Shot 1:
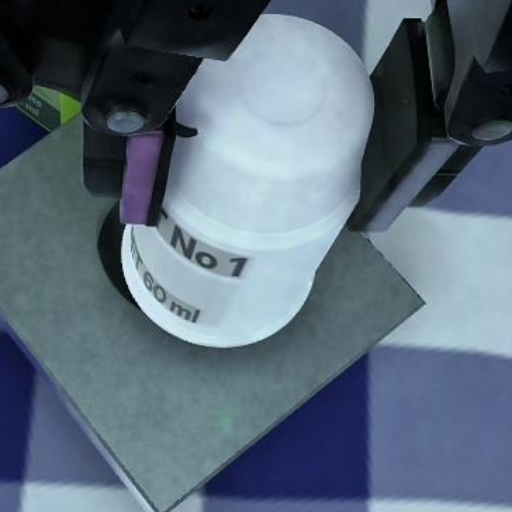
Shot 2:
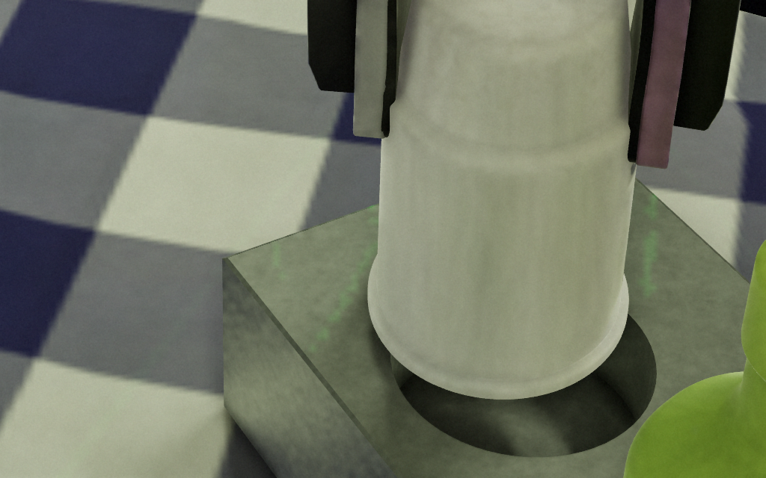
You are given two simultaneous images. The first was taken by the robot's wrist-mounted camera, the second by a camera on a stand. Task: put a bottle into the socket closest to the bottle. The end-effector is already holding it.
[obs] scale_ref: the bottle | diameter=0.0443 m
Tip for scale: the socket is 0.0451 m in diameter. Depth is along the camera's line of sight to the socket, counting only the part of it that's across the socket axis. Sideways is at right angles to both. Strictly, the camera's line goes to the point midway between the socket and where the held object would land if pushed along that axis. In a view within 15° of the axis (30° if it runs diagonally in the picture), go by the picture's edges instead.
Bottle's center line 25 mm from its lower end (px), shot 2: (505, 196)
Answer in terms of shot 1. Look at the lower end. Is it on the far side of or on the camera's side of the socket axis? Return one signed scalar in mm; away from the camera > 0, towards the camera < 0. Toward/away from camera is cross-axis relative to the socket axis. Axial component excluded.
-5.2
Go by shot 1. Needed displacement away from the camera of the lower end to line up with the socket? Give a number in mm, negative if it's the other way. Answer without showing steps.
5.2
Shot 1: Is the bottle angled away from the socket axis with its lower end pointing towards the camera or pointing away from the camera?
Towards
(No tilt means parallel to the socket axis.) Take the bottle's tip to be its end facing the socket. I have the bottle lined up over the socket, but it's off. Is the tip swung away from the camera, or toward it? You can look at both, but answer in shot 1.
Toward the camera.
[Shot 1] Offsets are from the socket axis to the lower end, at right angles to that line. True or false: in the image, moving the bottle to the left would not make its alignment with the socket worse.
True
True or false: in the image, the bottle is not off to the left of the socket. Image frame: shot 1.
True
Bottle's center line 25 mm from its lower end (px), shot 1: (235, 208)
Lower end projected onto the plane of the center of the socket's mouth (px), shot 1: (214, 263)
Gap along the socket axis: 6.0 mm
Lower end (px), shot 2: (497, 298)
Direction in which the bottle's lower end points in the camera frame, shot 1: [-0.02, 0.35, 0.94]
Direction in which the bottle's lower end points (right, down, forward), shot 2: [-0.01, 0.68, 0.73]
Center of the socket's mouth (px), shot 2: (523, 358)
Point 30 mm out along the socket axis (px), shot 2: (541, 224)
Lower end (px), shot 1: (217, 255)
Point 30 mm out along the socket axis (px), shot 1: (203, 187)
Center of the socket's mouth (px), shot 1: (190, 232)
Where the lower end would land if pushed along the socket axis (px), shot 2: (494, 324)
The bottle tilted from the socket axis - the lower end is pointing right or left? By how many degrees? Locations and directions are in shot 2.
1 degree right
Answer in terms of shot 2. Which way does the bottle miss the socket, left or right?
left
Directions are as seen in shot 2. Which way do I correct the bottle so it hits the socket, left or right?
right
